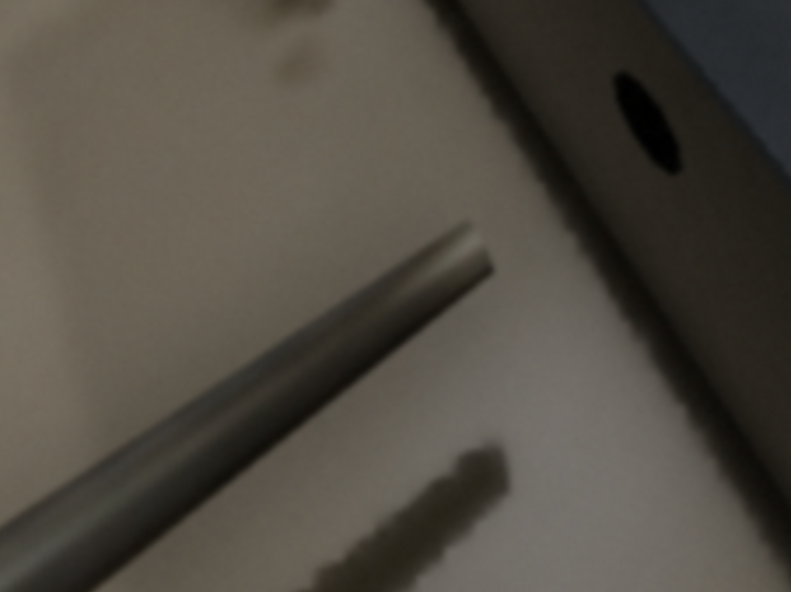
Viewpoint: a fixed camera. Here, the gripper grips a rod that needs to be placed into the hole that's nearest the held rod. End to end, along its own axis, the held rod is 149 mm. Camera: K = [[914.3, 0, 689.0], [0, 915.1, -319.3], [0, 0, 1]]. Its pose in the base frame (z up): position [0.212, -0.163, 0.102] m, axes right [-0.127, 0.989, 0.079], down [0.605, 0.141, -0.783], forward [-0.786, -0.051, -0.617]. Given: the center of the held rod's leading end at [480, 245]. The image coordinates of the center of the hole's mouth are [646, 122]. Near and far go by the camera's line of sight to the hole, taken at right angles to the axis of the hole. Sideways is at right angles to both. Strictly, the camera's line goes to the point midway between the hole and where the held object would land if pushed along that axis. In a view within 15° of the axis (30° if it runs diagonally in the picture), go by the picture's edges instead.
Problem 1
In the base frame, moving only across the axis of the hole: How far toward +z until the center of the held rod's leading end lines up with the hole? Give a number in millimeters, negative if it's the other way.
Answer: -2.1

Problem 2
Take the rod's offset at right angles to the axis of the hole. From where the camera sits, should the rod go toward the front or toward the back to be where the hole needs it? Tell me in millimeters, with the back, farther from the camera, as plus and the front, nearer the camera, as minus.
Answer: +2.2 mm

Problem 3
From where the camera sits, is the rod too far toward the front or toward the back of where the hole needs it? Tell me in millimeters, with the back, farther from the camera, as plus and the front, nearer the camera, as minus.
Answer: -2.2 mm

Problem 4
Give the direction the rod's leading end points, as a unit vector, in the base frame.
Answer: [-0.71, 0.70, -0.01]

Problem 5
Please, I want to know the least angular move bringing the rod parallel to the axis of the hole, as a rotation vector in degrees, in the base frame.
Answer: [0, 1, 0]
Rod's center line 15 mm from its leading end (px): [256, 407]
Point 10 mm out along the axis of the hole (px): [538, 202]
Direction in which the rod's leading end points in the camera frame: [0.78, -0.32, 0.53]
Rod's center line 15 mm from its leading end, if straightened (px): [257, 410]
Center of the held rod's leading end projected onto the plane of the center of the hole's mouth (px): [653, 117]
